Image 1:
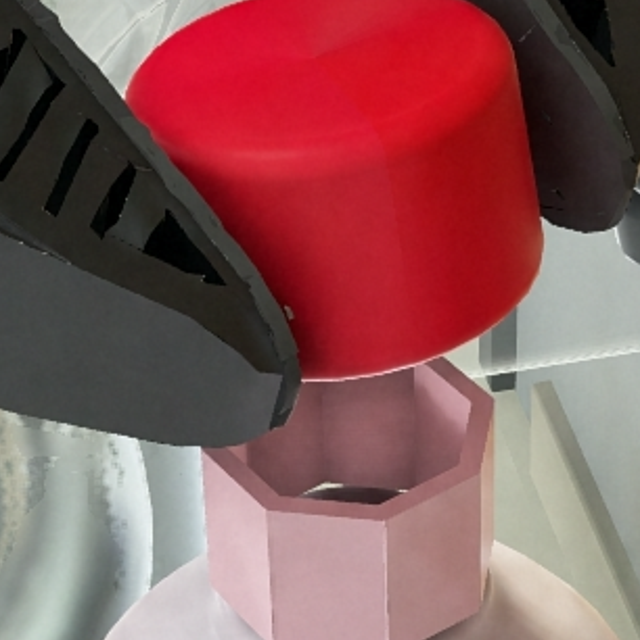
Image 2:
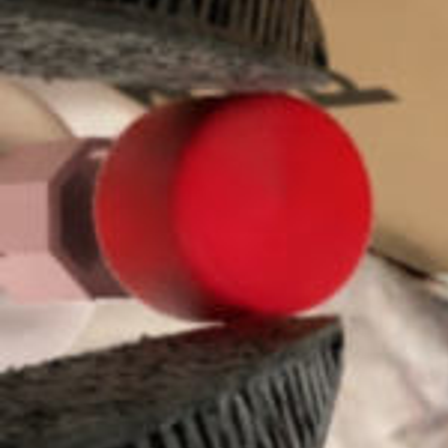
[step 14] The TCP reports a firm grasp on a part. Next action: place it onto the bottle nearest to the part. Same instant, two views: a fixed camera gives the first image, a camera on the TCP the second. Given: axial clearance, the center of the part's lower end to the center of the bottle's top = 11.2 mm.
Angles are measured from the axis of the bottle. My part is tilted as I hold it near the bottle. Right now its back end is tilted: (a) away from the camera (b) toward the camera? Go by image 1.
a

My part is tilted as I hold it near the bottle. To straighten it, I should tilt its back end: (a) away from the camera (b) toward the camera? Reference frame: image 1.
b

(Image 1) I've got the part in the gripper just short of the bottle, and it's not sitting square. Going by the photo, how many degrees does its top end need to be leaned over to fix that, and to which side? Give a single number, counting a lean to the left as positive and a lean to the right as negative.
-6°
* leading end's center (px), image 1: (350, 285)
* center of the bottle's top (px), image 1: (351, 422)
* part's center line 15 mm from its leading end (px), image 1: (315, 66)
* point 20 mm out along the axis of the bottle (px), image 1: (341, 166)
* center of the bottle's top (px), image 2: (121, 217)
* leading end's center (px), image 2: (196, 211)
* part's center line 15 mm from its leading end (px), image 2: (281, 203)
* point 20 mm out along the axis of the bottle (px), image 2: (255, 207)
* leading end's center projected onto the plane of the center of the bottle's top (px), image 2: (123, 216)
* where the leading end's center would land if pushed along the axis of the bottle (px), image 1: (355, 424)

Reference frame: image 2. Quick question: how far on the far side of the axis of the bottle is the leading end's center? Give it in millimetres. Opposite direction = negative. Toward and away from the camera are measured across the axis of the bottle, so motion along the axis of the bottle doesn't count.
0
